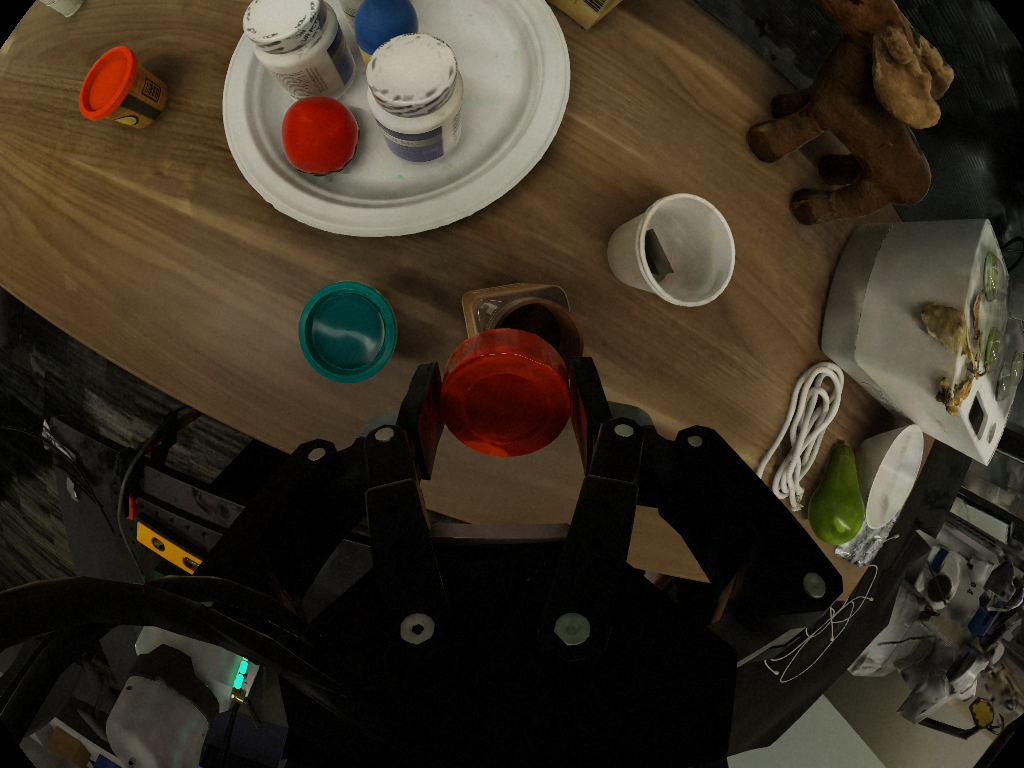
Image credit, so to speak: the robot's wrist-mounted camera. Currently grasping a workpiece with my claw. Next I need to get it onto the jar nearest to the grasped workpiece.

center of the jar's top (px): (538, 346)
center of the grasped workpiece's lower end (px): (506, 384)
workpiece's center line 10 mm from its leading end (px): (505, 400)
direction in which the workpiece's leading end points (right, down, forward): [0.01, -0.54, 0.84]
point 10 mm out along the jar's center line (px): (544, 351)
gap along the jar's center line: 13 mm
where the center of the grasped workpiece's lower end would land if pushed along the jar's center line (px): (500, 375)
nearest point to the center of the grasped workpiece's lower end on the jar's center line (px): (547, 352)
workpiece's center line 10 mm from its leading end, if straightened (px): (510, 391)

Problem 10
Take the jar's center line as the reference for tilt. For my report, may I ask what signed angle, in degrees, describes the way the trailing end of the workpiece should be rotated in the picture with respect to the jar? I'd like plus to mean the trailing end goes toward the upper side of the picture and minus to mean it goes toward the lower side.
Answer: +18.3°

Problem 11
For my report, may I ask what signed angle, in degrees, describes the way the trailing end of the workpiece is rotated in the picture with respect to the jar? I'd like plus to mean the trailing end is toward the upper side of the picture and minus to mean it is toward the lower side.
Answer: -18.3°

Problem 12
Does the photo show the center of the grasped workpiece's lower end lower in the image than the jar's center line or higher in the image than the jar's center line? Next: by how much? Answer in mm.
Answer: 11 mm lower

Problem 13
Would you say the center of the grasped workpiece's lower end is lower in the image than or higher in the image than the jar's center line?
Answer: lower

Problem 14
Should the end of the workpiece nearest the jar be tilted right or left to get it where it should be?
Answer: left

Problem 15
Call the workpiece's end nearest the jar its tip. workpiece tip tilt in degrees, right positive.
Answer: 9.7
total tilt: 20.9 degrees
